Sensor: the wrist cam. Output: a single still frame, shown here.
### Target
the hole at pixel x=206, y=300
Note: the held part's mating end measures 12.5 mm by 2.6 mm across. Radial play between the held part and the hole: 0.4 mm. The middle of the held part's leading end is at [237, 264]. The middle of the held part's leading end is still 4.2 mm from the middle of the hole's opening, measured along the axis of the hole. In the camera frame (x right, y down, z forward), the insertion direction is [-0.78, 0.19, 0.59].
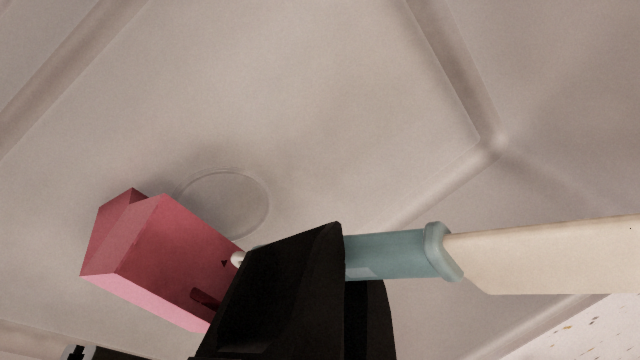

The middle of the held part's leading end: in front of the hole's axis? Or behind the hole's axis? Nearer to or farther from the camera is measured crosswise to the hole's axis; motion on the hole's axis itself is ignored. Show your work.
Leading end at [237, 264], hole at [206, 300]
Gap along the axis ≈ 4.2 mm
Pushed straight in, it lands at [229, 264]
Its miss has a component of 21.2 px away from the viewer
Scale that way ≈ 2.56 px/mm
Offset = 21.2 / 2.56 = 8.3 mm
Final answer: Behind
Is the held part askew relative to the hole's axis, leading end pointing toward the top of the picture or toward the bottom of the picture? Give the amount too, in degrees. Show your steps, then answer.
Leading end at [237, 264]
50 mm back along its center line: [364, 255]
If it were straight, that would be at [365, 253]
The difference has a component of 2.4 px toward the bottom of the picture
At about 4.08 px/mm, that's 2.4 / 4.08 = 0.6 mm
Its tail end leans asin(0.6 / 50) = 1° that way, so its leading end points toward the top of the picture
Final answer: 1 degree up
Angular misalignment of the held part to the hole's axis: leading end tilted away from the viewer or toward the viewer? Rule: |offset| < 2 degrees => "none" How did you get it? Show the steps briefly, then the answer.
If it were straight, the held part would be seen about 39° from end-on
It's seen about 39° from end-on
Its tail end leans 39 - 39 = 0°
Final answer: none
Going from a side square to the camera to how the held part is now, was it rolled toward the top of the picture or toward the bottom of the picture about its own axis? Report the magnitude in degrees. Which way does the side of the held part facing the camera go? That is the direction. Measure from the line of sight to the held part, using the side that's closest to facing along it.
31 degrees up
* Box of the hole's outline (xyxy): [189, 287, 223, 312]
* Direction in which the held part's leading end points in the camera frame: [-0.78, 0.18, 0.60]
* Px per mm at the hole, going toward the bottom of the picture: 3.3
